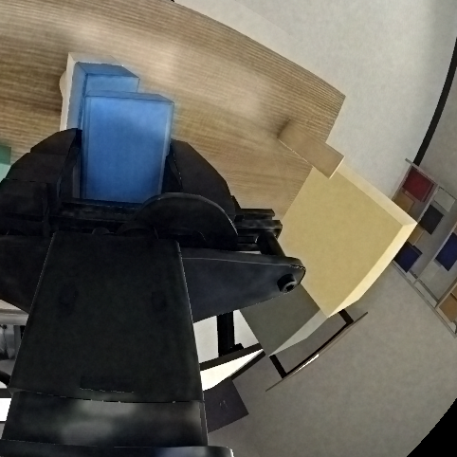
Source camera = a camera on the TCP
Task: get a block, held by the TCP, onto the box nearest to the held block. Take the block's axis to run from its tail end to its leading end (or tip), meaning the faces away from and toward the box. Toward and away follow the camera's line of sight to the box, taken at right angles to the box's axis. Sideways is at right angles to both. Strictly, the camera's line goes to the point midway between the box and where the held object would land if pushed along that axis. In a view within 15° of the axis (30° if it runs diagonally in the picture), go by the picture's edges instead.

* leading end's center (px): (119, 159)
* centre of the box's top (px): (104, 129)
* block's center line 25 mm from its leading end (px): (119, 181)
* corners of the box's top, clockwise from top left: (85, 71), (141, 78), (119, 178), (70, 177)
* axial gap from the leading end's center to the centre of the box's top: 31 mm
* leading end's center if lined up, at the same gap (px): (120, 159)
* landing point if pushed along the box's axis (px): (103, 130)

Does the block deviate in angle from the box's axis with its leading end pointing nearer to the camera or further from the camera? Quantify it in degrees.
further, 18°

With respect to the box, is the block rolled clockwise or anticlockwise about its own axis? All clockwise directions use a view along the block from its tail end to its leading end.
anticlockwise

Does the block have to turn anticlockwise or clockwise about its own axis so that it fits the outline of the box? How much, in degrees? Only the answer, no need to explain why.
clockwise, 5°
